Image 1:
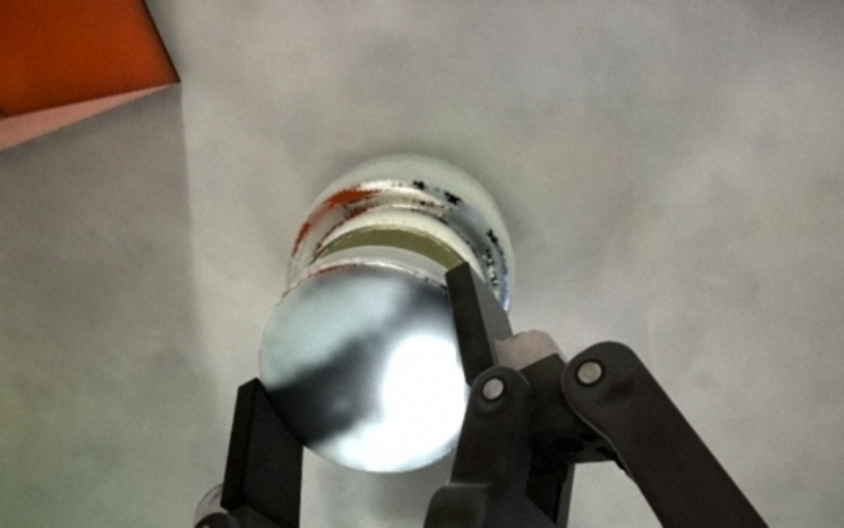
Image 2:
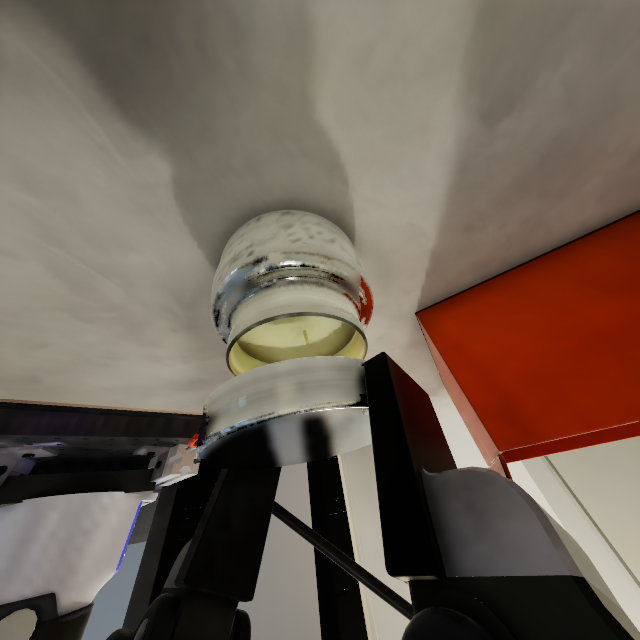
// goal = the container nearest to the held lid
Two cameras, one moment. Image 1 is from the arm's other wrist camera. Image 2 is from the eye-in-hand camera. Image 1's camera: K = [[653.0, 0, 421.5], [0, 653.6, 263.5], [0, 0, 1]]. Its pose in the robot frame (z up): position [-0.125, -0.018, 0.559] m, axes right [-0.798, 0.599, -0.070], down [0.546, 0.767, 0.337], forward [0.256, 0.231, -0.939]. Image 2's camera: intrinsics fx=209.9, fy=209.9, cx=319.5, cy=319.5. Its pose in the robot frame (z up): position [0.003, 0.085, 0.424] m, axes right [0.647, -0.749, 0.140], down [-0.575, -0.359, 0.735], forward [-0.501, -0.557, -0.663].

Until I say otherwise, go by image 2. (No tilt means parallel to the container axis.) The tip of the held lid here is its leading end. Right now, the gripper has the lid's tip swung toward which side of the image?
Left

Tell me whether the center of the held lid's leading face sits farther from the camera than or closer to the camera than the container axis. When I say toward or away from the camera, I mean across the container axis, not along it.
closer

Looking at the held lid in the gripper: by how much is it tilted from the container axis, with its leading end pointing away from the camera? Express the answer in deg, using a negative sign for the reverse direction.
0

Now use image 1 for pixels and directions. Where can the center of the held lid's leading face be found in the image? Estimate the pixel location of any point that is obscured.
[381, 352]

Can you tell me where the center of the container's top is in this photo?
[389, 316]

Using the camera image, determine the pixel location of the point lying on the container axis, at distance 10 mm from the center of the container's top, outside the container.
[385, 330]

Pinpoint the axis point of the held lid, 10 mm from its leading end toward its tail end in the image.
[375, 369]

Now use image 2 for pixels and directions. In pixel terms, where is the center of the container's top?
[300, 362]

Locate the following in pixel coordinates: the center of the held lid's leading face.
[303, 404]

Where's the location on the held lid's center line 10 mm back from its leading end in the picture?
[307, 435]

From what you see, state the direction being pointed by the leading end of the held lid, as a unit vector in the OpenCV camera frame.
[-0.17, -0.73, 0.66]

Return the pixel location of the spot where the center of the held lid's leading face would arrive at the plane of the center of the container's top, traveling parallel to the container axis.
[299, 359]

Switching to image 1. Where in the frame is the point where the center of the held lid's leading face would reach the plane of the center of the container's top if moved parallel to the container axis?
[389, 323]
